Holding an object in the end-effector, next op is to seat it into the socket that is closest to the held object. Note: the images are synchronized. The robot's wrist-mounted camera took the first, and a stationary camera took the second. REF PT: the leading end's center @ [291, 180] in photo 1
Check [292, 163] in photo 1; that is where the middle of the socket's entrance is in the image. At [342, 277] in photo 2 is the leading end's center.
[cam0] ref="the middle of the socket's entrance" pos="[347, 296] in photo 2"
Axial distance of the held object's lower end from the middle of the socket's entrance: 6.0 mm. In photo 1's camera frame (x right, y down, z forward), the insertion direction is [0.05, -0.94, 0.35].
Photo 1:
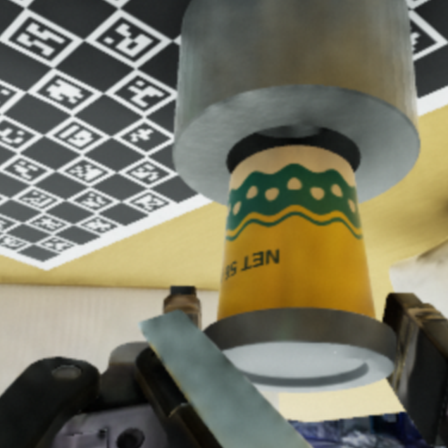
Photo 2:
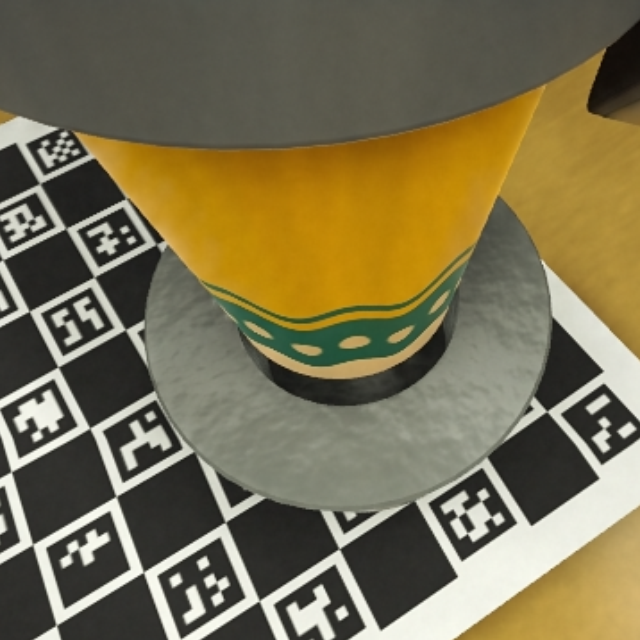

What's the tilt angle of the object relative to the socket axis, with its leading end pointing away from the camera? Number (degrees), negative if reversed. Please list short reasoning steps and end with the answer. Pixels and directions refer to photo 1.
If it were straight, the object would be seen about 61° from end-on
It's seen about 57° from end-on
Its back end leans 61 - 57 = 4° closer to the camera, so its leading end points farther from the camera
Answer: 4
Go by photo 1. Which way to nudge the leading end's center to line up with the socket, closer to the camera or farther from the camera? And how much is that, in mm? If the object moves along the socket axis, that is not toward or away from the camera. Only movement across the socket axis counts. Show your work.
Photo 1: leading end at [291, 180], socket at [292, 163]
Photo 2: leading end at [342, 277], socket at [347, 296]
Let g be the gap along the axis, d the offset away from photo 1's camera, and s the offset to the right in photo 1
s ≈ -0.4 mm
In photo 1 it looks 4.9 mm out along the axis: 0.86 g + 0.51 d = 4.9
In photo 2 it looks 3.2 mm out along the axis: 0.46 g - 0.85 d - 0.26 s = 3.2
Solving: g = 5.9 mm, d = -0.4 mm
Answer: 0.4 mm farther
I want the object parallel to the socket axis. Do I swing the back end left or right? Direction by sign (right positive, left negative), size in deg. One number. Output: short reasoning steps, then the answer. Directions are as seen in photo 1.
Leading end at [291, 180]
50 mm back along its center line: [295, 346]
If it were straight, that would be at [291, 349]
The difference has a component of 3.5 px right
At about 3.91 px/mm, that's 3.5 / 3.91 = 0.9 mm
Its back end leans asin(0.9 / 50) = 1° that way, so its leading end points left
Answer: -1
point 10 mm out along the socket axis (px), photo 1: [292, 193]
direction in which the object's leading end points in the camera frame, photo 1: [0.04, -0.91, 0.40]
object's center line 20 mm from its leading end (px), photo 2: [329, 187]
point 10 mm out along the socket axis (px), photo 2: [341, 266]
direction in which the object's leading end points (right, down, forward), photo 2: [-0.01, 0.38, 0.93]
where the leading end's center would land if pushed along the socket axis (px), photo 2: [345, 294]
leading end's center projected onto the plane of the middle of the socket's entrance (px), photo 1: [291, 162]
